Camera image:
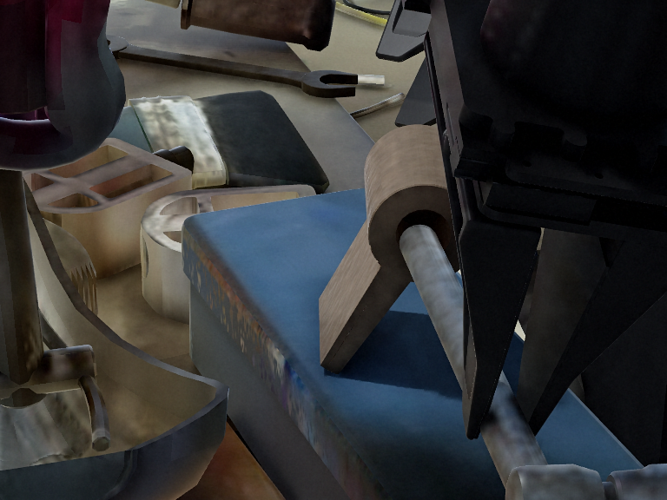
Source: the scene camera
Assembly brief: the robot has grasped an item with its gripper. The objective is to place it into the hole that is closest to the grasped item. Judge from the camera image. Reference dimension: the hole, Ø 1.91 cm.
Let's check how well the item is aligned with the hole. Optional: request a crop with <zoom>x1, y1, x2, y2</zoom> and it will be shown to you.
<zoom>340, 190, 500, 350</zoom>
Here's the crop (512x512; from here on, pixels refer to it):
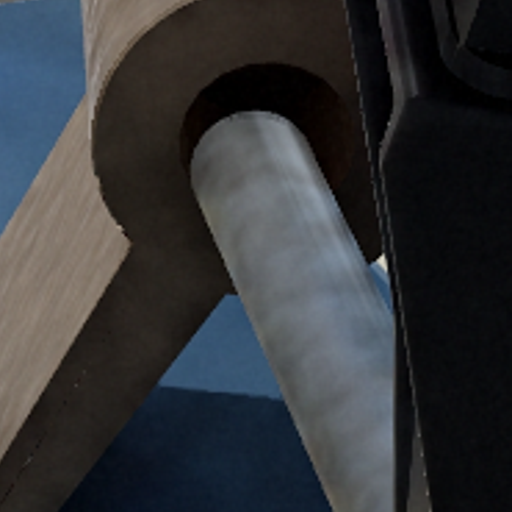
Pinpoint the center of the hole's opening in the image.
(267, 142)
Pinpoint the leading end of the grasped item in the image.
(249, 165)
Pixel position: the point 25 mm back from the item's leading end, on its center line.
(288, 248)
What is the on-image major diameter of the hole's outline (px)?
175
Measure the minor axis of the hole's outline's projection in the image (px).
157
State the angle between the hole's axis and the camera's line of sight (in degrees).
26.3
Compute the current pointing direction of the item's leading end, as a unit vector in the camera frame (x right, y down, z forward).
[-0.13, -0.35, 0.93]
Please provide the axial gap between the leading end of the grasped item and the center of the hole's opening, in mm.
1.7
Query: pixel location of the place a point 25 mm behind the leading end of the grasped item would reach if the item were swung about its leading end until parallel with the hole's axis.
(261, 271)
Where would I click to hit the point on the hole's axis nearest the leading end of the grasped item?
(267, 149)
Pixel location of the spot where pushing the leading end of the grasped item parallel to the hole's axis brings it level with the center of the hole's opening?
(249, 158)
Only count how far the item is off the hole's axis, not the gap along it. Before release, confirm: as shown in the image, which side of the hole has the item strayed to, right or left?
Left
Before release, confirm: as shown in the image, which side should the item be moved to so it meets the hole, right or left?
Right
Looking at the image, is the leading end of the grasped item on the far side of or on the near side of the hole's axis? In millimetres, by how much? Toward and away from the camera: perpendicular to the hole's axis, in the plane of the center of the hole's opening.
1.7 mm to the far side
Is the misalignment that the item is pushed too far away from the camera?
Yes
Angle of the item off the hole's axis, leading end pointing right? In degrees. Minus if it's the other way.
-7.1
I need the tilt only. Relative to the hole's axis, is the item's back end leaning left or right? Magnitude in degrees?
7.1° right
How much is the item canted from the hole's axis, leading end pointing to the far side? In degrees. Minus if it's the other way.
5.1
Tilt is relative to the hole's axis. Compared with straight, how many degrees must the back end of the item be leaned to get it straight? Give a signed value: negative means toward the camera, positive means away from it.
+5.1°
